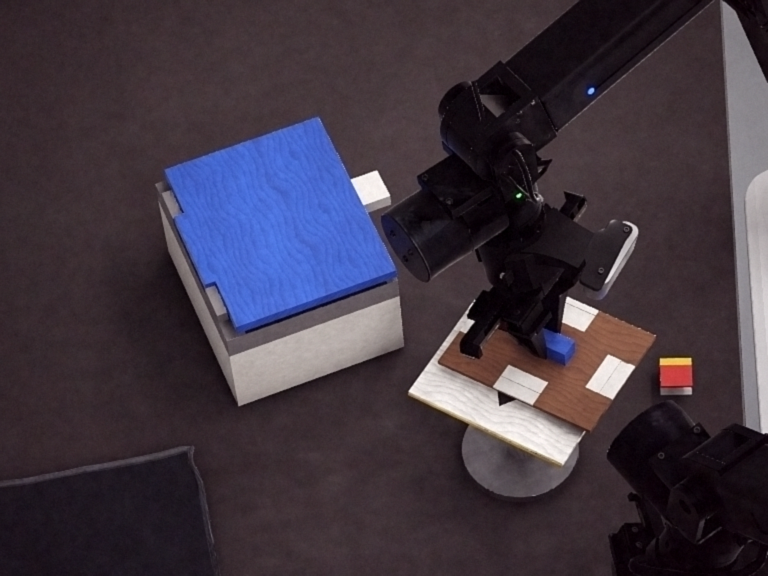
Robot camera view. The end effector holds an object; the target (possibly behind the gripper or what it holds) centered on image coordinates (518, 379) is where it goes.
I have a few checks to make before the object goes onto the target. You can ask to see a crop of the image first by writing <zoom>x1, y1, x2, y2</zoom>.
<zoom>298, 90, 768, 560</zoom>
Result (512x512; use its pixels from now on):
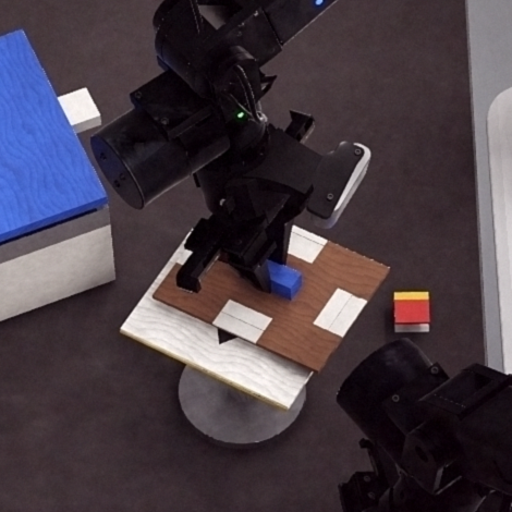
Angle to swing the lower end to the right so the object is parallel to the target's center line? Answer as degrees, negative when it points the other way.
-1
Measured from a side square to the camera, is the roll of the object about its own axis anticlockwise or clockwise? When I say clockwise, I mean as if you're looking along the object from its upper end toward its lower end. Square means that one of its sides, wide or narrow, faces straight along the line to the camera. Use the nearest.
clockwise
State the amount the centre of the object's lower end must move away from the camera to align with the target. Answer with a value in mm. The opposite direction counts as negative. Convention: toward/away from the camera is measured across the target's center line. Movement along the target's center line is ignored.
-23.2
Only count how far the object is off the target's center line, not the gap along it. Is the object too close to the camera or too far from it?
Too far
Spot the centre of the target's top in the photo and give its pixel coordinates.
(239, 314)
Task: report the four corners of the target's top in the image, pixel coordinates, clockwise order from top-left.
(193, 226), (359, 301), (288, 407), (119, 328)
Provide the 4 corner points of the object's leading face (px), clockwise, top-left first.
(225, 198), (390, 270), (318, 374), (152, 298)
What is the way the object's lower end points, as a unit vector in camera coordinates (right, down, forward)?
[0.09, 0.61, 0.79]
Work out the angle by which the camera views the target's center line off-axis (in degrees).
35°
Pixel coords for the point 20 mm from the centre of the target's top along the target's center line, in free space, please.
(239, 299)
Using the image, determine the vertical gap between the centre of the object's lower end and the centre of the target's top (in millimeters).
4.2 mm
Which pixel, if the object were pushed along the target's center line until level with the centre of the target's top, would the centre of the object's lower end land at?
(271, 287)
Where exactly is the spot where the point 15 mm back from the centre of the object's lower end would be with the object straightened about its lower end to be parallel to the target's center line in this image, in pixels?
(270, 272)
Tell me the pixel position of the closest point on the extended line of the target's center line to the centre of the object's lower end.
(239, 311)
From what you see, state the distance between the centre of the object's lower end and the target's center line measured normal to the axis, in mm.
33.1 mm
